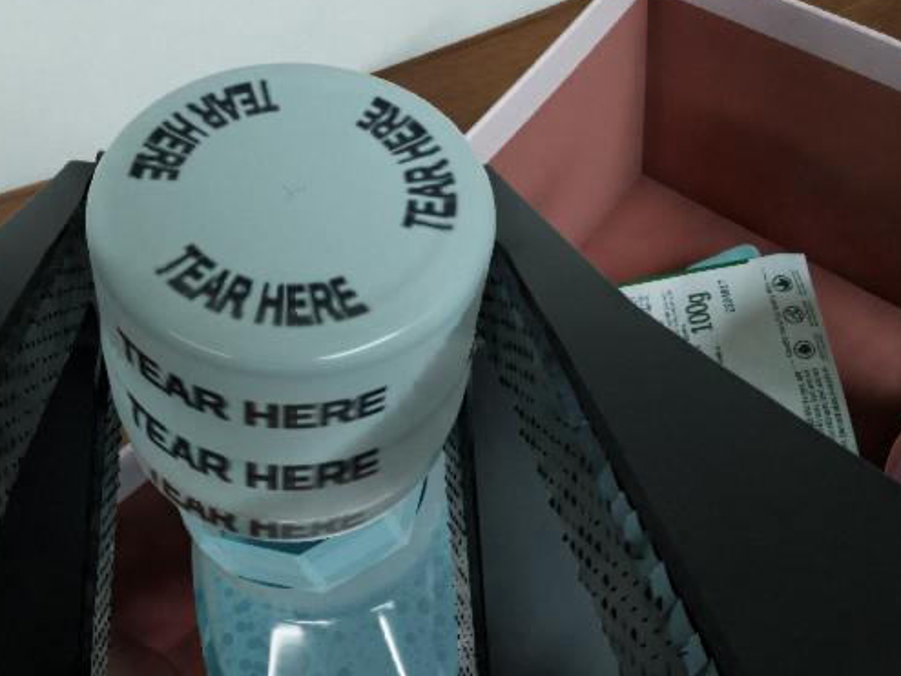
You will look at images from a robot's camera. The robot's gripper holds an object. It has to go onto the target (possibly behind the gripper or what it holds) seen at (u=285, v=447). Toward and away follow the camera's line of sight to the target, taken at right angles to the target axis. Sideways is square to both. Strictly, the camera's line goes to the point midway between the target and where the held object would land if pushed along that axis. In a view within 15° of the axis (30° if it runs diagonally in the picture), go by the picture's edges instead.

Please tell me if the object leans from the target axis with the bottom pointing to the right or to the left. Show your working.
Bottom at (287, 400)
30 mm back along its center line: (290, 211)
If it were straight, that would be at (200, 242)
The difference has a component of 93.9 px to the right
At about 13.18 px/mm, that's 93.9 / 13.18 = 7.1 mm
Its top leans asin(7.1 / 30) = 14° that way, so its bottom points to the left
=> Left

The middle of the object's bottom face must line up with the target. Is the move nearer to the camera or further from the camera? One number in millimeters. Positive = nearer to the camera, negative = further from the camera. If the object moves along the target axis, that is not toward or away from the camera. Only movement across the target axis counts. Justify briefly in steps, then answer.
Bottom at (287, 400), target at (285, 447)
Gap along the axis ≈ 4.0 mm
Pushed straight on, it lands at (295, 415)
Its miss has a component of 23.1 px further from the camera
Scale that way ≈ 8.73 px/mm
Offset = 23.1 / 8.73 = 2.6 mm
=> 2.6

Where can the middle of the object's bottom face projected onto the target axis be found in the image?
(276, 433)

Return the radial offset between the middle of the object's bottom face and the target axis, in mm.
3.7
